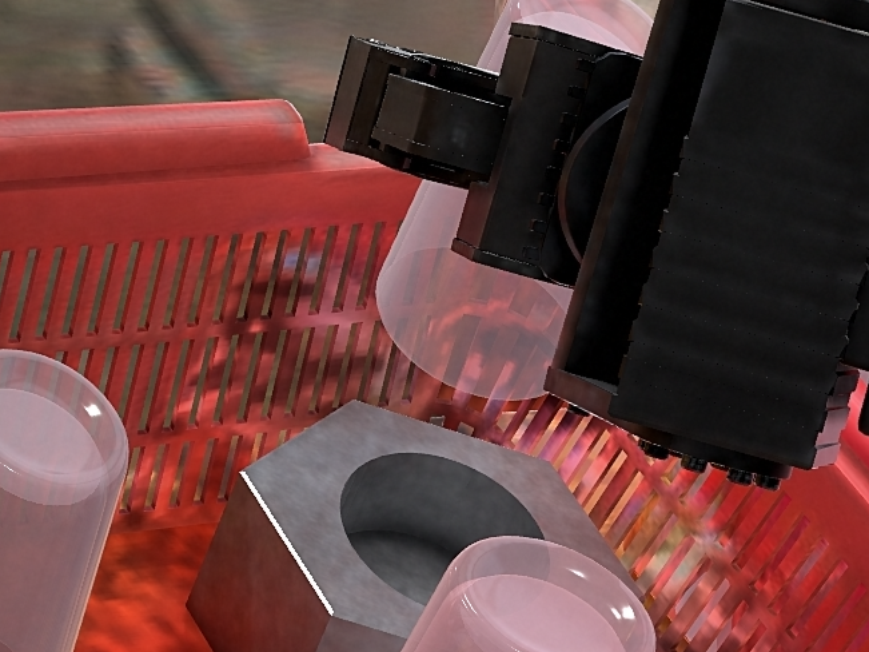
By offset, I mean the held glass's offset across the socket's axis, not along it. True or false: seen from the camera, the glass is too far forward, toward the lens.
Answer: False
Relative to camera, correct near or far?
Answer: Near
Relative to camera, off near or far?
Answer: Far
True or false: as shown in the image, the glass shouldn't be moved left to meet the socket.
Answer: True
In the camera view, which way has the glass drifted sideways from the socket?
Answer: To the left
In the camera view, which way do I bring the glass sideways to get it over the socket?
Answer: To the right
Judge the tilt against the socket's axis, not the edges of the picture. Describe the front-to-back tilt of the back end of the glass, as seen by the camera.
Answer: Leaning toward the camera
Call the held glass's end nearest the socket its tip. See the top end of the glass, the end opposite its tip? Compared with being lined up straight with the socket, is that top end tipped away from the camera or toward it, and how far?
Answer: Toward the camera, 2 degrees.
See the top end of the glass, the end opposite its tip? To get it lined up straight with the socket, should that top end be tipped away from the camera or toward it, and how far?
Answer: Away from the camera, 2 degrees.
